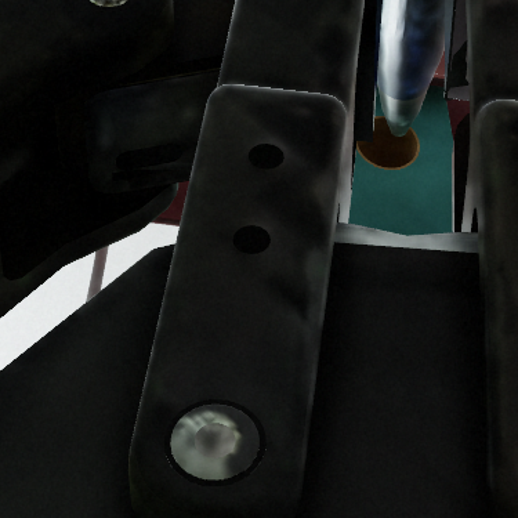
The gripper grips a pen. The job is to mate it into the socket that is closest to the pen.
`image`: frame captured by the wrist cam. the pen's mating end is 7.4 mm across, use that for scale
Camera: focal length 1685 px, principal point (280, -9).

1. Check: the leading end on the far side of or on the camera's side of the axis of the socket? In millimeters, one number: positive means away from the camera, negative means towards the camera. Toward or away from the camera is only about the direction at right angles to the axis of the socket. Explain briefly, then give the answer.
Leading end at (398, 129), socket at (387, 142)
Gap along the axis ≈ 10.7 mm
Pushed straight in, it lands at (385, 170)
Its miss has a component of 27.2 px towards the camera
Scale that way ≈ 5.21 px/mm
Offset = 27.2 / 5.21 = 5.2 mm
Answer: -5.2

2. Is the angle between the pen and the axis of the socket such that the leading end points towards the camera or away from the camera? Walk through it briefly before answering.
If it were straight, the pen would be seen about 38° from end-on
It's seen about 30° from end-on
Its rear end leans 38 - 30 = 8° towards the camera, so its leading end points away from the camera
Answer: Away

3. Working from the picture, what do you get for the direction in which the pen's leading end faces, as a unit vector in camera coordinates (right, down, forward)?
[0.01, 0.56, 0.83]

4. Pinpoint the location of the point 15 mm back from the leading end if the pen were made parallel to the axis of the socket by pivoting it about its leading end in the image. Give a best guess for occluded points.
(419, 67)

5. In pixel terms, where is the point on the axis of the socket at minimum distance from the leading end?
(400, 101)
